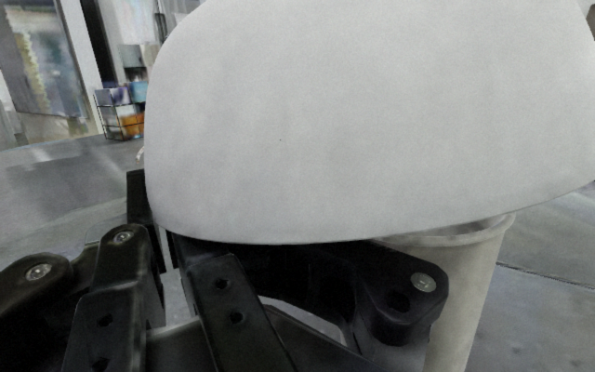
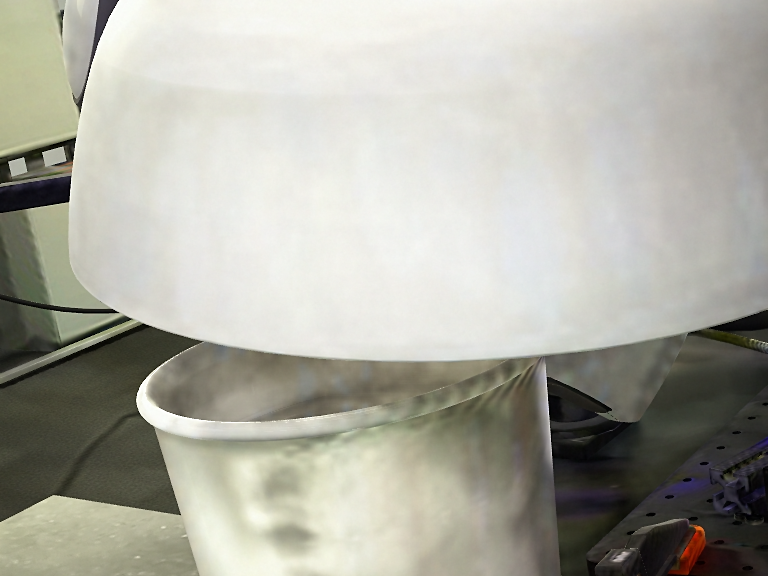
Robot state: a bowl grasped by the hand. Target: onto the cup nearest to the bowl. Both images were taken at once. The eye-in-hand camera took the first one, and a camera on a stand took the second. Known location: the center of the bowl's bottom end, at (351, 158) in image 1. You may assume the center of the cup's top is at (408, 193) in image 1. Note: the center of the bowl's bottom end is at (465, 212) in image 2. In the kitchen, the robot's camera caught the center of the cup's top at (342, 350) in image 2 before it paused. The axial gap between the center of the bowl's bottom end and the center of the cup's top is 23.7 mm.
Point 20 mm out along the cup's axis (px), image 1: (411, 156)
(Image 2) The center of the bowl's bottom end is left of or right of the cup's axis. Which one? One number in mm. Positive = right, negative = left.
+31
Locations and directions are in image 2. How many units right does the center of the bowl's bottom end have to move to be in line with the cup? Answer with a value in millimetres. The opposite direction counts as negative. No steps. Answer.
-31
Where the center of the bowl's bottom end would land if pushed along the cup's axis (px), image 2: (481, 315)
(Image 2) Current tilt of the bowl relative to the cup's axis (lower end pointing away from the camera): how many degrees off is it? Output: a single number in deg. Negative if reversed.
+6.3
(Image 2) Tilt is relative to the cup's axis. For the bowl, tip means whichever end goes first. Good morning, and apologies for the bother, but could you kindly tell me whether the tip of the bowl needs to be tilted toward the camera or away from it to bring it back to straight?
Toward
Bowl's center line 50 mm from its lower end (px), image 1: (335, 41)
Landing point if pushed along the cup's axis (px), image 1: (351, 206)
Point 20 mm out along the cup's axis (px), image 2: (326, 262)
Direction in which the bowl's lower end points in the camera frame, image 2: [0.06, 0.94, 0.34]
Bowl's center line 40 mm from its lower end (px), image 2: (456, 31)
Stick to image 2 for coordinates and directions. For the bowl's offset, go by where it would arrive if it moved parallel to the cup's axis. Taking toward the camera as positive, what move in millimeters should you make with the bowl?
9 mm
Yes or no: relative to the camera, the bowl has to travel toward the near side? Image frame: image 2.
Yes
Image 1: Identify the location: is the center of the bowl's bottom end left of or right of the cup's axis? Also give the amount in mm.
Left, 27 mm
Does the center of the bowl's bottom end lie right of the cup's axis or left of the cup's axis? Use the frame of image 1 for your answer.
Left
